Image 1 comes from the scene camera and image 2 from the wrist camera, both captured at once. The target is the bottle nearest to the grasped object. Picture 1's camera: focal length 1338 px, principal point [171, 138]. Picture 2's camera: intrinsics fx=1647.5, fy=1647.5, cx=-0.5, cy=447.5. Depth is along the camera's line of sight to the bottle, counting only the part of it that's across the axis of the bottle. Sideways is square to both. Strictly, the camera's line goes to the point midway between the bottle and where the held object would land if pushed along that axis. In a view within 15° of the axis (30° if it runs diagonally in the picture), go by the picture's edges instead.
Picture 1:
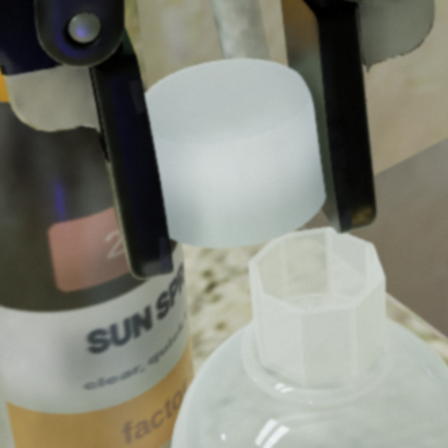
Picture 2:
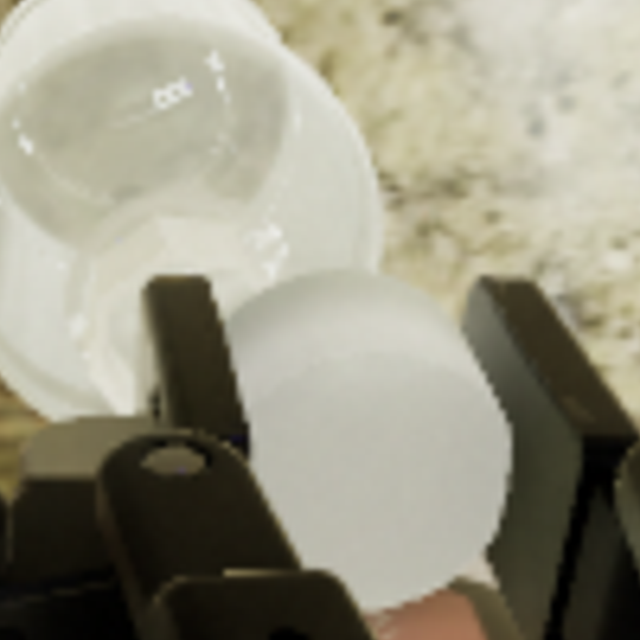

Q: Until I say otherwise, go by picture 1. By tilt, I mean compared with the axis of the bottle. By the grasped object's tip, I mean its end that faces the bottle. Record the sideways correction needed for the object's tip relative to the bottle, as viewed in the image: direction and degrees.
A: Left, 3.0°
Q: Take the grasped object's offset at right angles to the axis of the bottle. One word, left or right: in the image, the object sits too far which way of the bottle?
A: left
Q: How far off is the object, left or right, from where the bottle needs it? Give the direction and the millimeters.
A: 12 mm left
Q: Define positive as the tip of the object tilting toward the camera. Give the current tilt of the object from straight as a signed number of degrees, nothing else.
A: 6.2
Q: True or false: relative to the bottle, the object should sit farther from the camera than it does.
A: True
